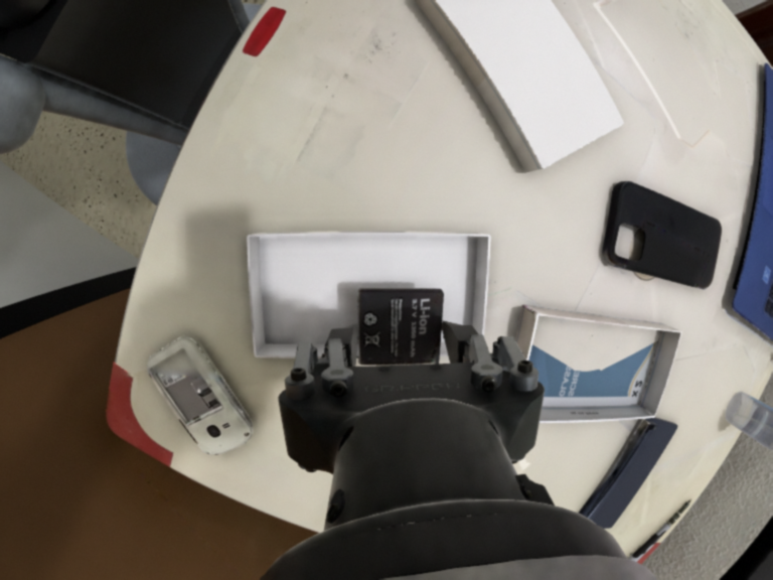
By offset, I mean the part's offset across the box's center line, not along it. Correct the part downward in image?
No
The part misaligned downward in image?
Yes
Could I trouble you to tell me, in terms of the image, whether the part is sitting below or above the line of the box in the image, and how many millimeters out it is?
Below, 17 mm
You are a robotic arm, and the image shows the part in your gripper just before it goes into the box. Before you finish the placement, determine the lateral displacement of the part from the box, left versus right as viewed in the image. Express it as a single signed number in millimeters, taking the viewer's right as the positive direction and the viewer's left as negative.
+19 mm
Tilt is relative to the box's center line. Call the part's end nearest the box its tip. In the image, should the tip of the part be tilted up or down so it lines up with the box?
down
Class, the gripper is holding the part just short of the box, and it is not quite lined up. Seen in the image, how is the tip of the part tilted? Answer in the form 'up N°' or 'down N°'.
up 6°
